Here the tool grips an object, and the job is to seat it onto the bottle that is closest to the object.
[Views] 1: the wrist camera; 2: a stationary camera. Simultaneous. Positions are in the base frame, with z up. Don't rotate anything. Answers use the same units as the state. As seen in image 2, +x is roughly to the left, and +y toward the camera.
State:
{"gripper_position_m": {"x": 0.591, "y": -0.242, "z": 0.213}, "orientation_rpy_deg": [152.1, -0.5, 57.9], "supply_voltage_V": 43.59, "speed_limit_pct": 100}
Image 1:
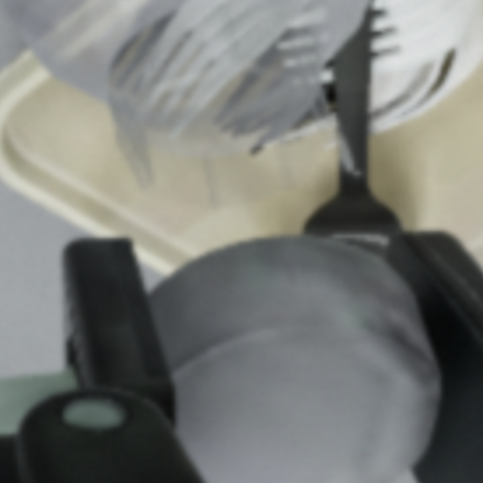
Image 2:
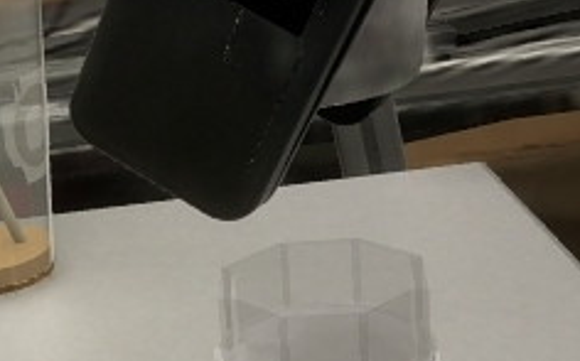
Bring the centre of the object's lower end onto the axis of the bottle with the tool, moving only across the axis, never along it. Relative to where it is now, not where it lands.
{"x": -0.003, "y": 0.001, "z": 0.000}
